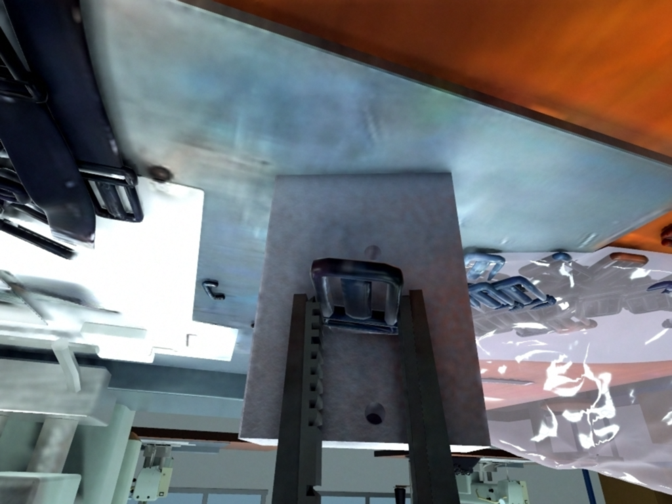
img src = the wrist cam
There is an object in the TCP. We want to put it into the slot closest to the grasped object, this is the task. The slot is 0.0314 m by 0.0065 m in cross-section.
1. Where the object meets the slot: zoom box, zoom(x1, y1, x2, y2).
zoom(270, 190, 480, 400)
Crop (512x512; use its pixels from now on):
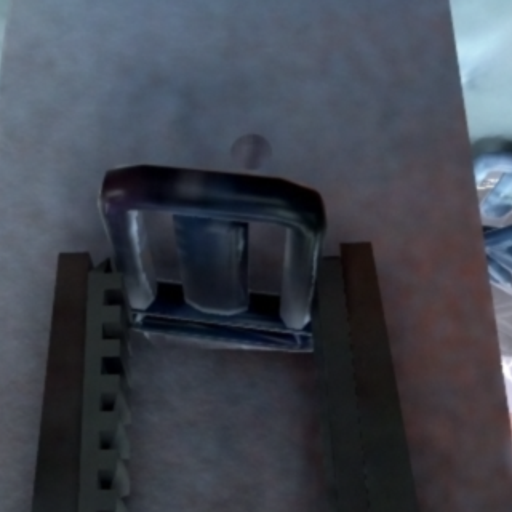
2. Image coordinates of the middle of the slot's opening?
x=253, y=327
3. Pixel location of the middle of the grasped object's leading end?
x=219, y=331
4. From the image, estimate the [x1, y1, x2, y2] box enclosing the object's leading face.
[124, 309, 318, 354]
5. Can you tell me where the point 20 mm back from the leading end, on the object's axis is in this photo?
x=215, y=275
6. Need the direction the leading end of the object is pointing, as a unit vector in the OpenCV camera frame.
[0.08, 0.50, 0.86]
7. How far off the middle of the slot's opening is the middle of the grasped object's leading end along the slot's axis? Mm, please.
4 mm
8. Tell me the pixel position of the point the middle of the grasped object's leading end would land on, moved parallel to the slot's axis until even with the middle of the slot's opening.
x=219, y=339
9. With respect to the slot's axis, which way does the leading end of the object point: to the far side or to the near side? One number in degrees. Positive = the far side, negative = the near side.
-1
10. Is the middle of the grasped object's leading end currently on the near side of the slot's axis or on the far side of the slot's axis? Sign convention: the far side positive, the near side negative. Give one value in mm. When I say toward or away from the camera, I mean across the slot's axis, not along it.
-2
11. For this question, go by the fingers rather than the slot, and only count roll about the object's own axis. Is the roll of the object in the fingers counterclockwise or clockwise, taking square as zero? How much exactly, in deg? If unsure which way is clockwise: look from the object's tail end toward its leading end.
9° clockwise
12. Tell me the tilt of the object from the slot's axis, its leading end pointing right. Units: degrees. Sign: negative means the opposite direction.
1
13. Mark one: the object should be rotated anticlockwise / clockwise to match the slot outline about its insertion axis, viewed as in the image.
anticlockwise
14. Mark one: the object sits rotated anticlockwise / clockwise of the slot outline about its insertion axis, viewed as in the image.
clockwise
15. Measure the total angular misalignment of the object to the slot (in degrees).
1
